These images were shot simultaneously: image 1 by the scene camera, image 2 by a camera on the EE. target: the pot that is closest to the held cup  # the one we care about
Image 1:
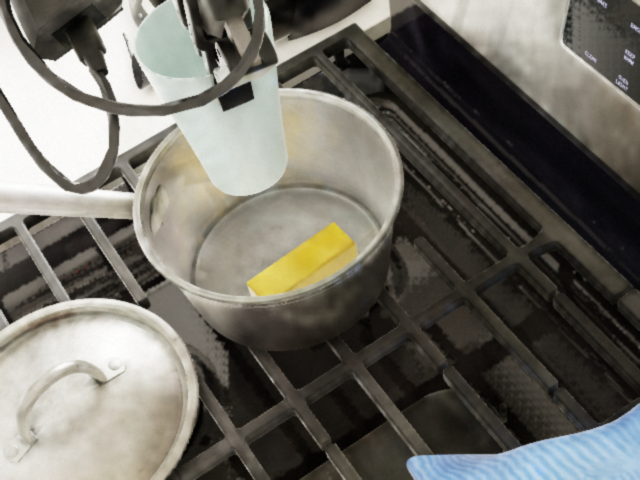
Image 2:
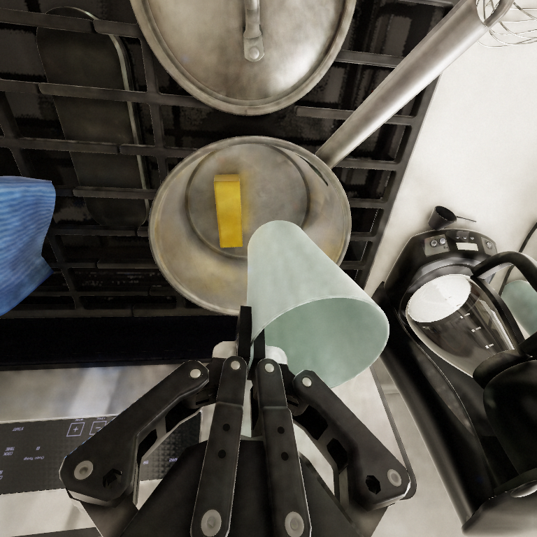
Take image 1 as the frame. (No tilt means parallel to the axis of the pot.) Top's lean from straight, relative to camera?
3° away from the camera.
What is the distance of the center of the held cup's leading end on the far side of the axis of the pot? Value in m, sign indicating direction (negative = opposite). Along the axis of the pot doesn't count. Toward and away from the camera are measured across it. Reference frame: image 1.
0.0209
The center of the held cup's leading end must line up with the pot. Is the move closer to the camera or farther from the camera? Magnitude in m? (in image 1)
Closer, 0.0209 m
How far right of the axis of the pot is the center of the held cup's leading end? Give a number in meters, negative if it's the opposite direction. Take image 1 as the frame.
-0.0074
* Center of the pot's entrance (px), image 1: (266, 187)
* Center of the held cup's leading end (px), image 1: (249, 167)
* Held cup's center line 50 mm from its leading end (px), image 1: (231, 117)
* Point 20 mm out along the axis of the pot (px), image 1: (261, 169)
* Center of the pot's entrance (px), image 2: (253, 245)
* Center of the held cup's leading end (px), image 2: (276, 246)
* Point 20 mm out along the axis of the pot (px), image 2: (255, 255)
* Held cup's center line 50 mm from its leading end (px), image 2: (288, 276)
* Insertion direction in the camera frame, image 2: [-0.11, -0.57, 0.81]
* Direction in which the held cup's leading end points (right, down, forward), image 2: [-0.17, -0.56, 0.81]
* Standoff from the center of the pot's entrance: 0.0027 m
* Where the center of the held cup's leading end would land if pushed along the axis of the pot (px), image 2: (276, 244)
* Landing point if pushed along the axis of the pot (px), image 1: (249, 169)
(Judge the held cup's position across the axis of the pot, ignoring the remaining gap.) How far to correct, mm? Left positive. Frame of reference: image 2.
21.6 mm
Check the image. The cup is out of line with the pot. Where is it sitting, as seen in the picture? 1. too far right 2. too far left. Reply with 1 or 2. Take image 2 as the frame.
1
